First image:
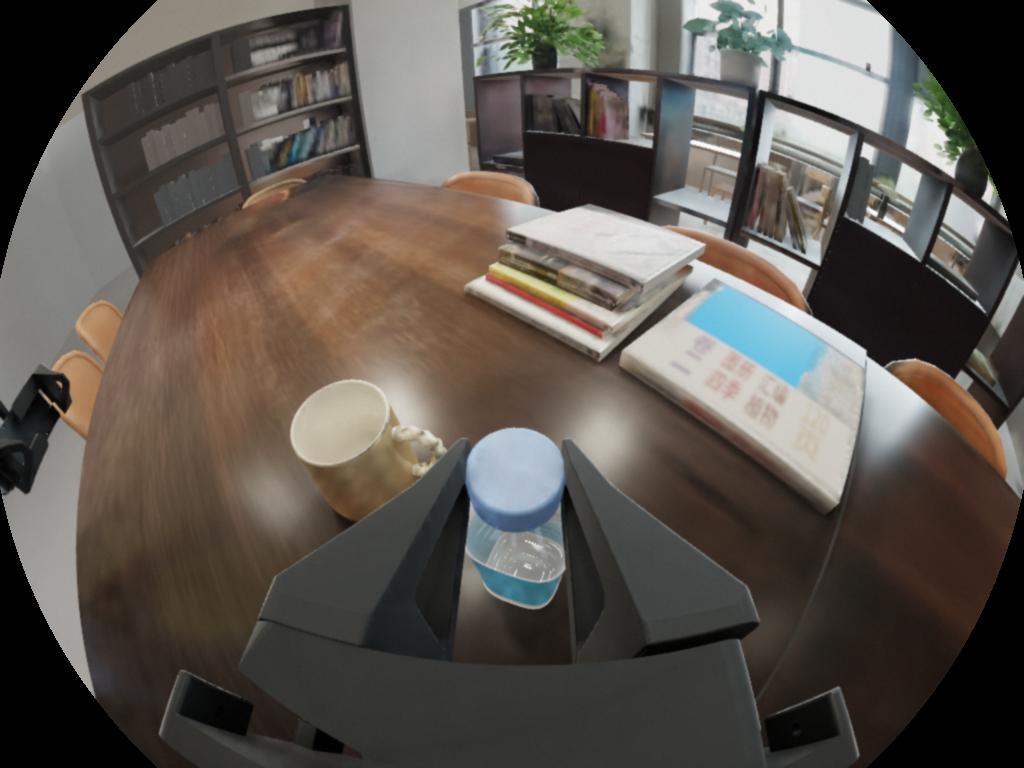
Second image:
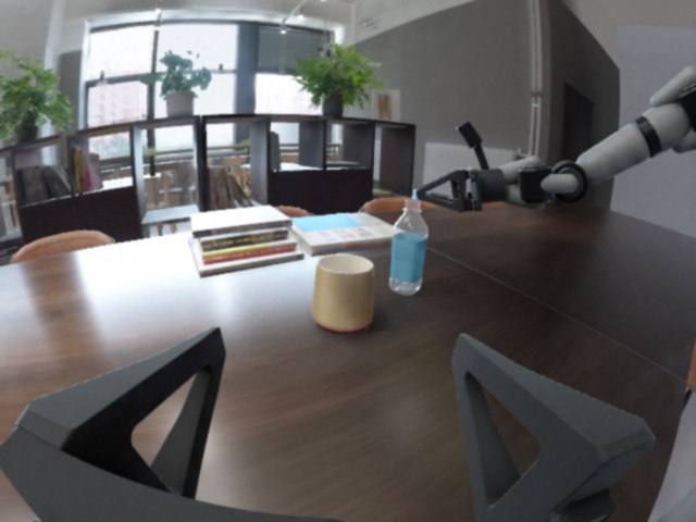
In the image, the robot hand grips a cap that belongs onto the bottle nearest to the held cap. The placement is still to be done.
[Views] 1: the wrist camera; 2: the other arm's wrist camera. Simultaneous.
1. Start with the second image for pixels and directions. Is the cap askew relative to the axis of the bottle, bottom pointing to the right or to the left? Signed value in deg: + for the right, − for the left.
-4
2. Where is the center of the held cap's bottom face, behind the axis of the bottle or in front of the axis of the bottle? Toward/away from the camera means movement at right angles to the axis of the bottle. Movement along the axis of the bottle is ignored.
In front
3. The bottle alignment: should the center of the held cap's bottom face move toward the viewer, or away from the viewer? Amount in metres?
Away, 0.0035 m
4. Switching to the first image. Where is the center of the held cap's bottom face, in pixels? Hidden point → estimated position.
[515, 489]
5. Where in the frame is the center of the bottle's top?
[524, 458]
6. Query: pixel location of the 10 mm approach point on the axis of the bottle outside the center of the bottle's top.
[523, 442]
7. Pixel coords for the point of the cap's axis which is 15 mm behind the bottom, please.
[515, 469]
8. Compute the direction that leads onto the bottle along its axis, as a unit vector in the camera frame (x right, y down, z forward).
[0.03, 0.71, 0.71]
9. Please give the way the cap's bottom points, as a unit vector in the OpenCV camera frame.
[0.02, 0.65, 0.76]
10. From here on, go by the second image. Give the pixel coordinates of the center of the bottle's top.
[413, 200]
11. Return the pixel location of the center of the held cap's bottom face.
[421, 200]
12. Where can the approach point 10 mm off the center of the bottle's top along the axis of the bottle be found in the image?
[413, 194]
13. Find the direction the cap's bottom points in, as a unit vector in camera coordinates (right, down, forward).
[-0.10, 0.93, 0.35]
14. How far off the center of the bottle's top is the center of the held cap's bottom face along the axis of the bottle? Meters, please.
0.0029 m
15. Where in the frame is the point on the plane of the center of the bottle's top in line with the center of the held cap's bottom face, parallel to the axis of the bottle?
[421, 201]
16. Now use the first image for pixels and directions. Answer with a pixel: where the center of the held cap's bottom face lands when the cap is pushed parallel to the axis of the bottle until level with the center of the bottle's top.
[515, 493]
